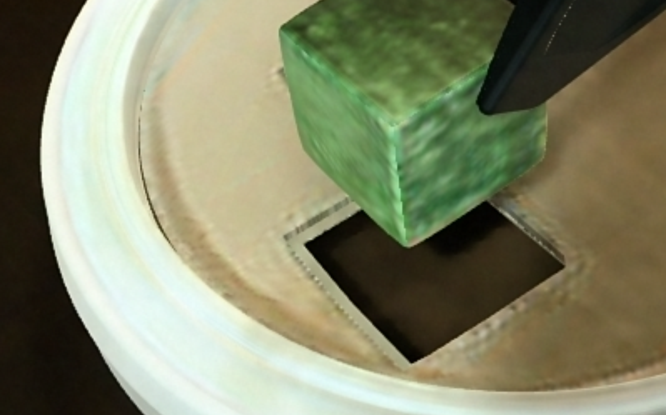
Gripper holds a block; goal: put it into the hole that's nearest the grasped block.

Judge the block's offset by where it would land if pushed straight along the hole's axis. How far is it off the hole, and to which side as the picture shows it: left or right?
2 mm to the right

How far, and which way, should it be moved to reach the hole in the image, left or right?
2 mm left

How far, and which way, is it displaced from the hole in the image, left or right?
2 mm right

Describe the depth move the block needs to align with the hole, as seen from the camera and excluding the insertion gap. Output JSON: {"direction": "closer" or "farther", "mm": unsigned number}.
{"direction": "closer", "mm": 10}
